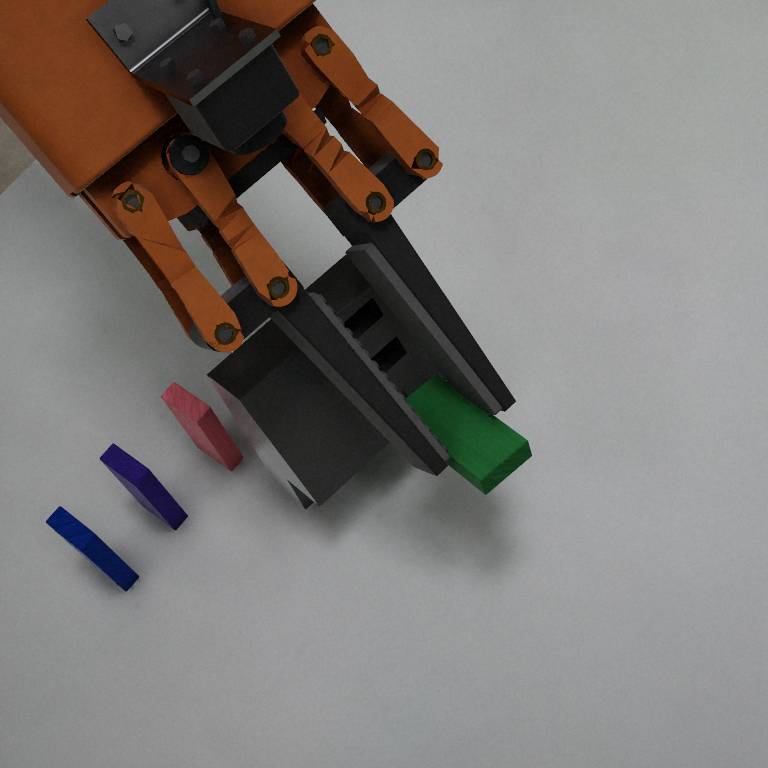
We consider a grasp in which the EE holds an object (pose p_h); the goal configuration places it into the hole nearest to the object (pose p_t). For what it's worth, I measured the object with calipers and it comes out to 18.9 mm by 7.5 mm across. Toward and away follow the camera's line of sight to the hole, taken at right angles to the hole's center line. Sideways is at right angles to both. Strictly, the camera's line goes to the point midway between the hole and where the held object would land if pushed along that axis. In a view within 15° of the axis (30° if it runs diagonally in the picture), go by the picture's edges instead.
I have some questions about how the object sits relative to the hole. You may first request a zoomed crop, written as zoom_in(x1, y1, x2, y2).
zoom_in(290, 250, 560, 520)
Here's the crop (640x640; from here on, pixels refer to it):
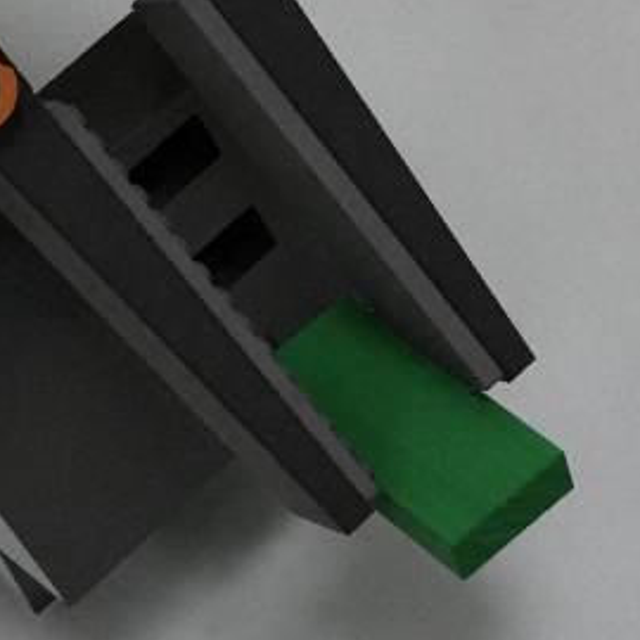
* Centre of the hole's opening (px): [214, 269]
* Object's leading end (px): [300, 352]
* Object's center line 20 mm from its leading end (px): [397, 426]
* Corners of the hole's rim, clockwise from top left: [149, 295], [252, 203], [277, 244], [176, 335]
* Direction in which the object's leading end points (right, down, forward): [-0.60, -0.47, 0.65]
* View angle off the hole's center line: 38°
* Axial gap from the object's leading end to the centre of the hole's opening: 26.6 mm
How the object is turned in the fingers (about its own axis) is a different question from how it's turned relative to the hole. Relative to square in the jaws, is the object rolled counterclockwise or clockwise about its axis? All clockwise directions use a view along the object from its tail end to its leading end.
Clockwise
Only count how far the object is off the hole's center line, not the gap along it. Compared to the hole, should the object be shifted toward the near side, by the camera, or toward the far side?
Toward the far side, 1.4 mm.
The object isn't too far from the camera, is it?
No, it isn't.
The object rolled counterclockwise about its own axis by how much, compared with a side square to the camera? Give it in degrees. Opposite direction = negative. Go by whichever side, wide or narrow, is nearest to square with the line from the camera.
-21
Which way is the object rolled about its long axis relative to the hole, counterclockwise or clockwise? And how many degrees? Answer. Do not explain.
5° clockwise
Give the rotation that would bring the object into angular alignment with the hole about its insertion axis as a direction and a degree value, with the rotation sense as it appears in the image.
anticlockwise 5 deg
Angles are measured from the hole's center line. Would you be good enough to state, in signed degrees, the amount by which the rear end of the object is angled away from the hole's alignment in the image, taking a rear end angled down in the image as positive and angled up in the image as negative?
+5°
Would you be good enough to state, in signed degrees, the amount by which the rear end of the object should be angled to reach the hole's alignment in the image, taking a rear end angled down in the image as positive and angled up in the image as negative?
-5°
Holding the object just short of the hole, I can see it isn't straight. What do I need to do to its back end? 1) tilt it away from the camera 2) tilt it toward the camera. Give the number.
2
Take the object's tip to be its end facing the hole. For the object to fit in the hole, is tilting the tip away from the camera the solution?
Yes
